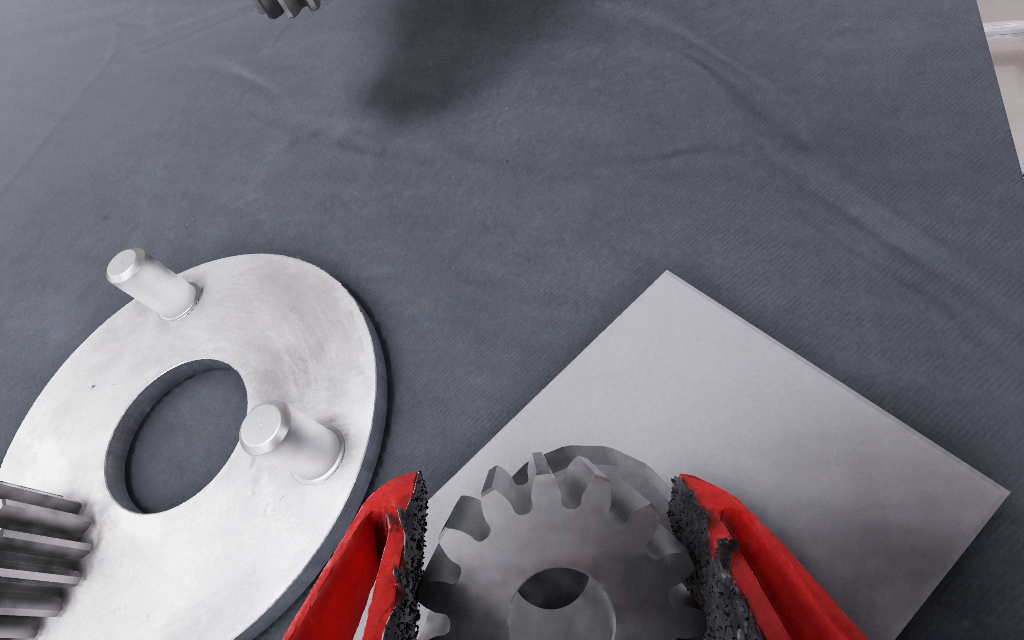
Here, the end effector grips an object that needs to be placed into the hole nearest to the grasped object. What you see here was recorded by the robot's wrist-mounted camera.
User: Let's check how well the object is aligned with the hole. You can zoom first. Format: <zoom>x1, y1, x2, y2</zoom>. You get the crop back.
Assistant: <zoom>300, 140, 800, 640</zoom>
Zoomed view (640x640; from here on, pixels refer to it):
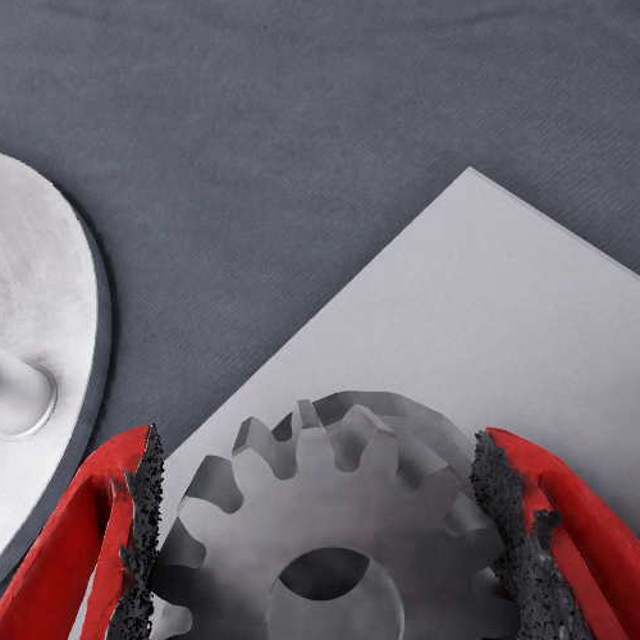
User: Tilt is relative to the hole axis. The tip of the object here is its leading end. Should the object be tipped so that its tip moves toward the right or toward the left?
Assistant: Its tip should move toward the right.
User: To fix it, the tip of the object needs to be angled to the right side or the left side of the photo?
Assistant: It needs to be angled to the right side.
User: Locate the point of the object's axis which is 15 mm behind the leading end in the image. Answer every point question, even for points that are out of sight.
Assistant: (327, 583)
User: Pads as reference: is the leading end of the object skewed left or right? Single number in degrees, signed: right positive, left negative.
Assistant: +1
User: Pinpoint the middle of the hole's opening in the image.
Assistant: (362, 527)
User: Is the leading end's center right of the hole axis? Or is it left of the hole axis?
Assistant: Left
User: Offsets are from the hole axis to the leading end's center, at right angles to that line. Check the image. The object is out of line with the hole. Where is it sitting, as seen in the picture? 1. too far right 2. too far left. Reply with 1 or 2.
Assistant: 2
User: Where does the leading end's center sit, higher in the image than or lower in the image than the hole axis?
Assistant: Lower
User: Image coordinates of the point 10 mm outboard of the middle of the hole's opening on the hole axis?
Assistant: (352, 518)
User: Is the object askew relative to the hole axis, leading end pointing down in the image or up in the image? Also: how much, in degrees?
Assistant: 23 degrees up
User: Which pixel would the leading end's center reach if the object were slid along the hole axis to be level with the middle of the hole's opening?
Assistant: (332, 553)
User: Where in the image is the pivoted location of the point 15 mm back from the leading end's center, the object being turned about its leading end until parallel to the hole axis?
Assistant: (297, 532)
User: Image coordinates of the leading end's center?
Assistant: (320, 546)
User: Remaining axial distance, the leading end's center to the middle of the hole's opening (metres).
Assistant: Can't tell exactly from nearly end-on: probably 0.0030 to 0.0160 m. A side view would help.
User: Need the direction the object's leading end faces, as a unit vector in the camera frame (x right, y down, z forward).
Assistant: [0.01, 0.13, 0.99]
